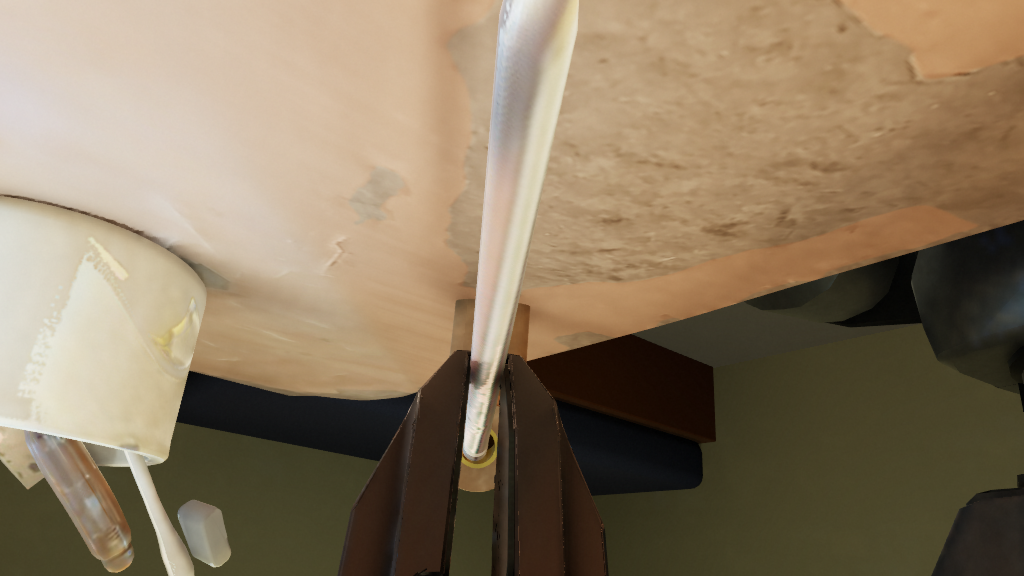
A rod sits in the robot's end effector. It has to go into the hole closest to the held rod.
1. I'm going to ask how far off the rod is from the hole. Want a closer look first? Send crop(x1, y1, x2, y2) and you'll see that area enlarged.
crop(410, 390, 540, 520)
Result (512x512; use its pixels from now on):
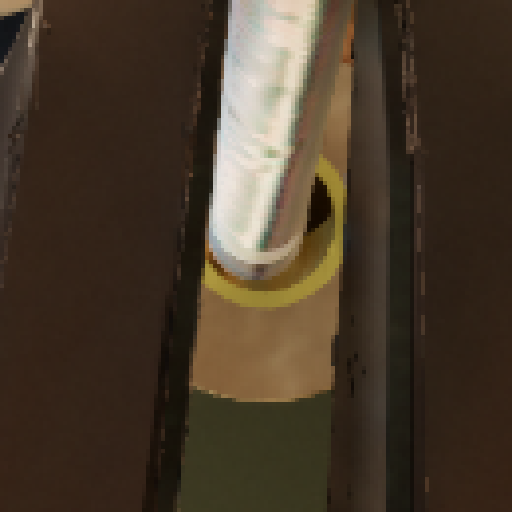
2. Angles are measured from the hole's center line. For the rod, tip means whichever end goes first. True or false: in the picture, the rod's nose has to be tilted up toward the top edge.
True
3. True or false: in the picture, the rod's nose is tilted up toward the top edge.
False
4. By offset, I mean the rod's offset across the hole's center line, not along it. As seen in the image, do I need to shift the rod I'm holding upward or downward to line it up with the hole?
downward
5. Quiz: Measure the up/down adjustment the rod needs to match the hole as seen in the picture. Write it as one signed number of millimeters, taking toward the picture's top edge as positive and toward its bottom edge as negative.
-1.5 mm
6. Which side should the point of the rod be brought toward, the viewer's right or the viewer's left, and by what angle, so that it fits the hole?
The viewer's right, 5°
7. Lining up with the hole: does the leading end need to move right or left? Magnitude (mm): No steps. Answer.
0.0 mm
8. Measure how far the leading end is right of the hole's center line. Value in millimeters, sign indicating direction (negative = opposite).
0.0
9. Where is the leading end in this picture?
[255, 231]
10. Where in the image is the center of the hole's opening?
[264, 221]
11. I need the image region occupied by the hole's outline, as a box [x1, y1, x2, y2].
[194, 150, 335, 292]
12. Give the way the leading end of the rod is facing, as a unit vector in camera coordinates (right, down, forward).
[-0.08, 0.43, 0.90]
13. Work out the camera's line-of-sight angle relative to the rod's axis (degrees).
13°
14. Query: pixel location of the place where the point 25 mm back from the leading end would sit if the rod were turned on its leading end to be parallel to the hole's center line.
[235, 296]
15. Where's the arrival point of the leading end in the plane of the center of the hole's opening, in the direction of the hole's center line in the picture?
[264, 201]
